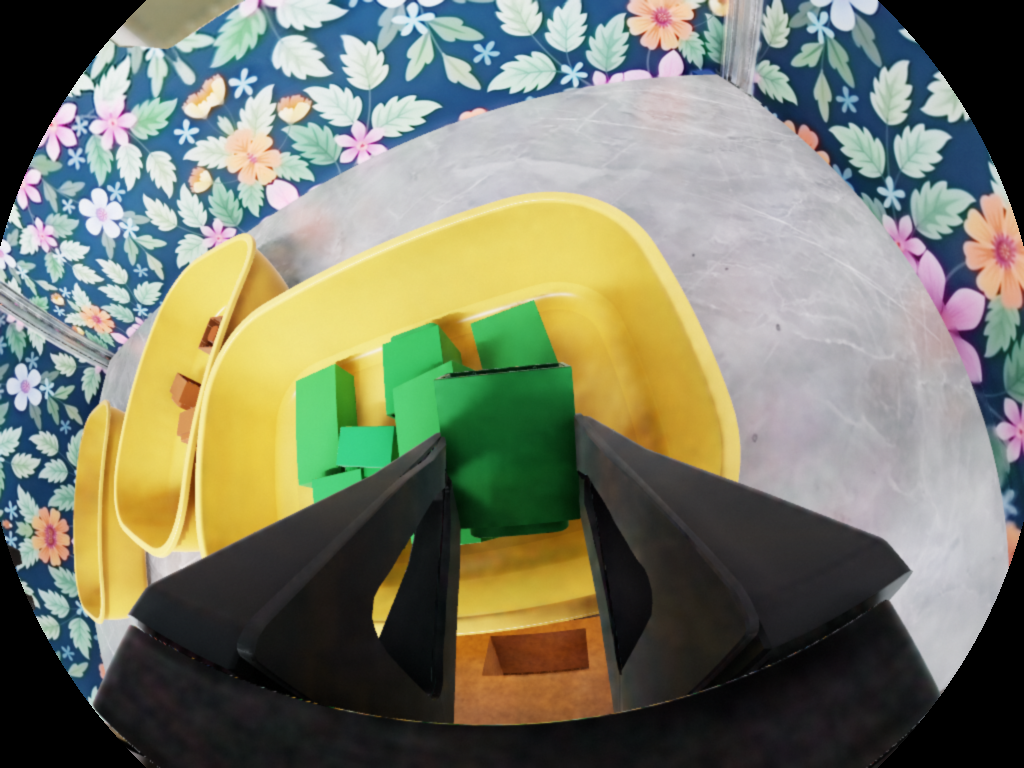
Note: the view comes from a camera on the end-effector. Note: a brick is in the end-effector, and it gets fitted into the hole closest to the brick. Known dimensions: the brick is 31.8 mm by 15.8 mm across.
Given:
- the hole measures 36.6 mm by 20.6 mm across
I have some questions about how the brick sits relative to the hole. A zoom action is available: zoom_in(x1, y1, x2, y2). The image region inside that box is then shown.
zoom_in(140, 208, 700, 768)
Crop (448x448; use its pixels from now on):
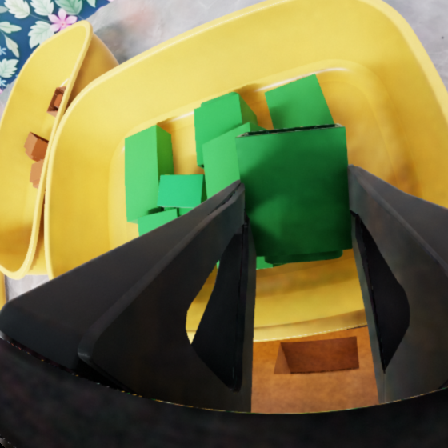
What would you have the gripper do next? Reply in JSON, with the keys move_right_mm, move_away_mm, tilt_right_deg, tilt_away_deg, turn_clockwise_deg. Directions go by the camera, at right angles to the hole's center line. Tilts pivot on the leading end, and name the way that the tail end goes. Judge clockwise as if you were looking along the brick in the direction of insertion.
{"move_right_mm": -4.0, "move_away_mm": 3.2, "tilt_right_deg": -5, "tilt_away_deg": 0, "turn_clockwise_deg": 5}
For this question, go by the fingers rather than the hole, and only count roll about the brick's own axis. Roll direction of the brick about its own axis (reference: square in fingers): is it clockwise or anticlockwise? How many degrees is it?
0°
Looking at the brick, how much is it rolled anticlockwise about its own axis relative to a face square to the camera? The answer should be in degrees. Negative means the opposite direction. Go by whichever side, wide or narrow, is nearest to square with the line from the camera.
-3
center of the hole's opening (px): (316, 355)
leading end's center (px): (303, 254)
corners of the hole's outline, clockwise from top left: (279, 342), (356, 335), (359, 368), (273, 374)
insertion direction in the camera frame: [0.19, 0.97, 0.13]
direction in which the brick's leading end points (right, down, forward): [0.10, 0.99, 0.12]
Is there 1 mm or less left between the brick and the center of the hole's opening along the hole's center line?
no
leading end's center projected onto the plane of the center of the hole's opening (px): (326, 358)
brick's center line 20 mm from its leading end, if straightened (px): (292, 201)
